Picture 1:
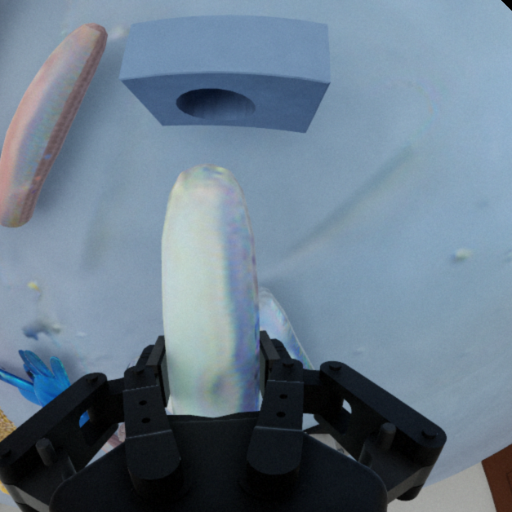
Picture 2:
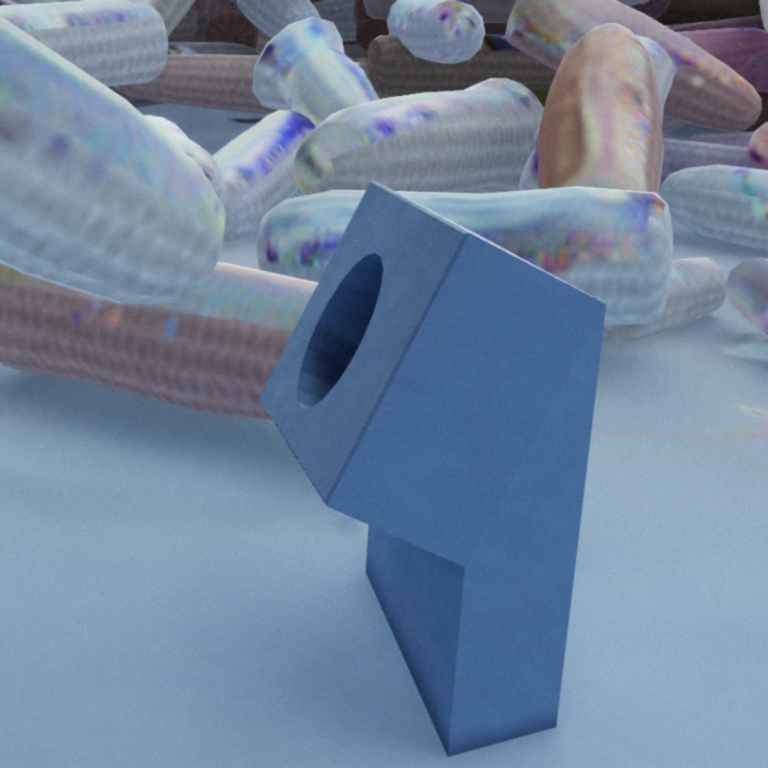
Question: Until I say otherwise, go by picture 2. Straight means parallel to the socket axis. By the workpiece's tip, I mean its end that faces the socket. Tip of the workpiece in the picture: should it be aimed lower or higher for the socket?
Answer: higher
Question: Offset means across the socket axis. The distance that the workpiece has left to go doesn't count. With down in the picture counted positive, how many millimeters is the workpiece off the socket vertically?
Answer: -1.0 mm
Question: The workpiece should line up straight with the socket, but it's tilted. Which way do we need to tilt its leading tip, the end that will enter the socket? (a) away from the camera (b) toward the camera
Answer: b
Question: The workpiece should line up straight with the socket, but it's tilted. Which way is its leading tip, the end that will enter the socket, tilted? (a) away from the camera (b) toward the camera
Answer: a
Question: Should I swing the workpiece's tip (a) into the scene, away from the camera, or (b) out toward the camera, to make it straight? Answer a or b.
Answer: b
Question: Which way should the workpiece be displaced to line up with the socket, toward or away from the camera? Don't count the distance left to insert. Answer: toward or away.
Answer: toward
